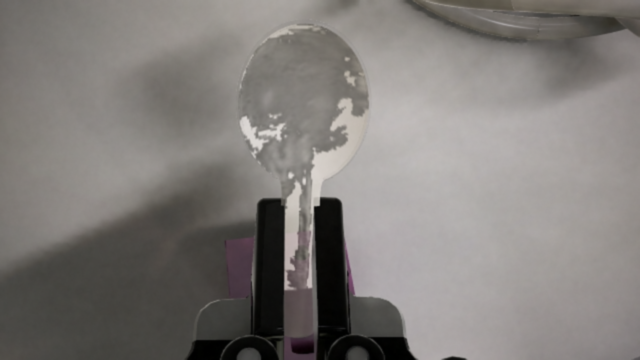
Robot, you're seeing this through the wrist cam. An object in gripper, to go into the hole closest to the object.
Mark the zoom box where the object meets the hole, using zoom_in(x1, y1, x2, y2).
zoom_in(230, 210, 380, 360)
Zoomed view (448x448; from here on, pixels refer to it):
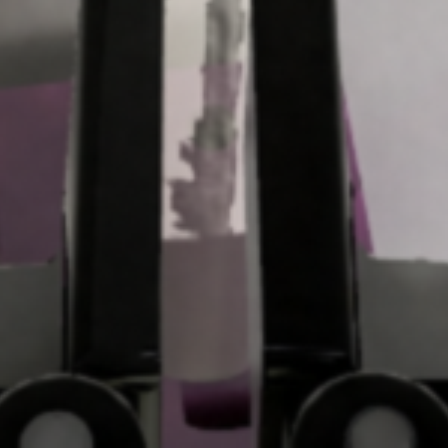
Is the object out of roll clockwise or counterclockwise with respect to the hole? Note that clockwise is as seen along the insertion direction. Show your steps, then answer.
Across its leading end, its midline runs from [158, 372] to [235, 374]
Matched to the hole, that would run from [158, 378] to [235, 368]
So it's rolled about 9° clockwise
Answer: Clockwise
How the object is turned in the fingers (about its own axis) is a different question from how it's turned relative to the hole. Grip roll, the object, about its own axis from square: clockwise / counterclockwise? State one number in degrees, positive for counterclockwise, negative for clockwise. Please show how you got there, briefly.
Across its leading end, its midline runs from [158, 372] to [235, 374]
Square in the fingers, that would run from [158, 373] to [235, 373]
So it's rolled about 2° clockwise
Answer: -2
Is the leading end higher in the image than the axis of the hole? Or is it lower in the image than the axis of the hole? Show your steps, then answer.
Leading end at [197, 373], hole at [252, 398]
Gap along the axis ≈ 2.4 mm
Pushed straight in, it lands at [196, 379]
Its miss has a component of 18.7 px up in the image
Scale that way ≈ 9.05 px/mm
Offset = 18.7 / 9.05 = 2.1 mm
Answer: Higher
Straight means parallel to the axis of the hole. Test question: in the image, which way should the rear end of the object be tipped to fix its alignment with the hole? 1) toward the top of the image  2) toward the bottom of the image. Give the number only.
2
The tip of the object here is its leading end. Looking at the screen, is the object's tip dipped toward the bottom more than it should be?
Yes
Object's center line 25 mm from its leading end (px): [201, 253]
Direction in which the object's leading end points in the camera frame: [-0.05, 0.67, 0.74]
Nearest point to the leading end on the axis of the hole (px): [253, 393]
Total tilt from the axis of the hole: 12°
